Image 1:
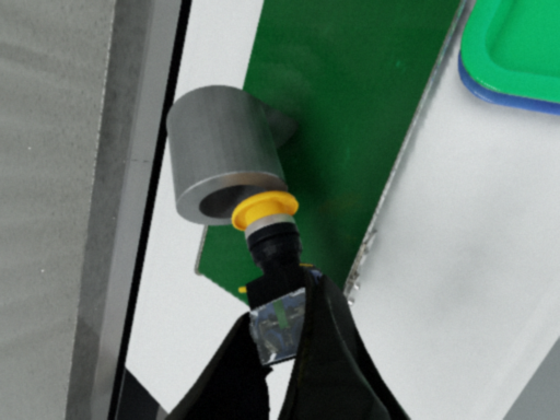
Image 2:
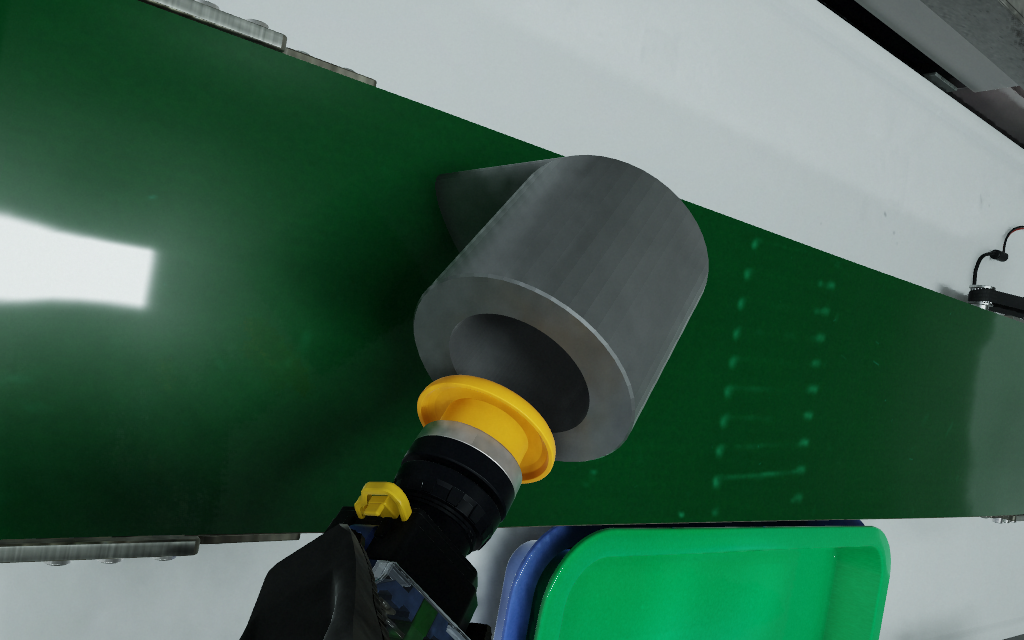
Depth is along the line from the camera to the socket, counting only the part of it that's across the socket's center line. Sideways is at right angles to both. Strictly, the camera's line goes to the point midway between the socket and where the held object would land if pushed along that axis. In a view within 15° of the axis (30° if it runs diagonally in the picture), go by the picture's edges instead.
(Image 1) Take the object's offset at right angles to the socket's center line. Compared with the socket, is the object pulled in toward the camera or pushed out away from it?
Pushed out
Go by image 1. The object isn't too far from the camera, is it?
Yes, it is.
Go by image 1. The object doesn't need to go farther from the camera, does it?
No, it doesn't.
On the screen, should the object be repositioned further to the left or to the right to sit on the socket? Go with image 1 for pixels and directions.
It should be repositioned further to the left.
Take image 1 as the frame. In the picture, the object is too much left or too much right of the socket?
Too much right
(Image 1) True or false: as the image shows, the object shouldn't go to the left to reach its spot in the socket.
False
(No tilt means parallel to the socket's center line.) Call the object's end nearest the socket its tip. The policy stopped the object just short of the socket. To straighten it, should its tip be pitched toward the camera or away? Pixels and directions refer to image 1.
Its tip should be pitched toward the camera.
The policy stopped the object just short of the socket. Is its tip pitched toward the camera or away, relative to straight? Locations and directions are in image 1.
Its tip is pitched away from the camera.
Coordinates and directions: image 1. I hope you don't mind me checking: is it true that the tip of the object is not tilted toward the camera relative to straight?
Yes
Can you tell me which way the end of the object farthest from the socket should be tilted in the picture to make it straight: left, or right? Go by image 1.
Left
